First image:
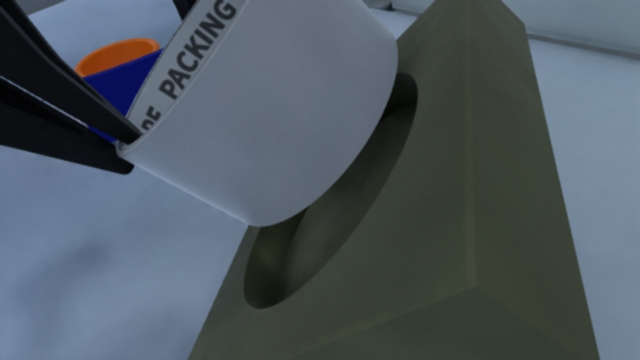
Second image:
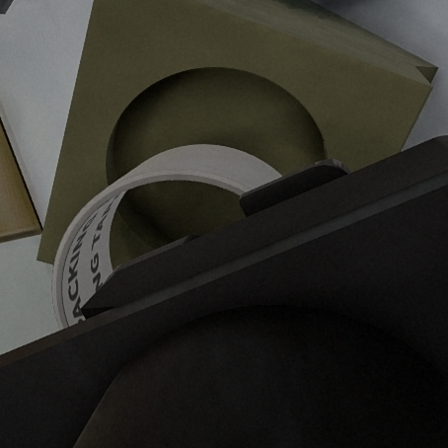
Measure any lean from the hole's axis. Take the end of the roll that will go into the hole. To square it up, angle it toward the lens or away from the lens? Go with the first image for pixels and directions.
Toward the lens

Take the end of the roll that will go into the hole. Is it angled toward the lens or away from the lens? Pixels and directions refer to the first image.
Away from the lens

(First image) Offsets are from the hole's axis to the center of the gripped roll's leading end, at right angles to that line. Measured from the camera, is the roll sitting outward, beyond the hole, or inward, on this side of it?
Outward

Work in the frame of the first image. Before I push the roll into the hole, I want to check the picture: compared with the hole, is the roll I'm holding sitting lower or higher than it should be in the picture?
higher

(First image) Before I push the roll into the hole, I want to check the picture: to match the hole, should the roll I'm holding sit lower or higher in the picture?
lower

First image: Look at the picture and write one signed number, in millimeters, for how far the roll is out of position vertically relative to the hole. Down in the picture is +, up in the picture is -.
-14 mm
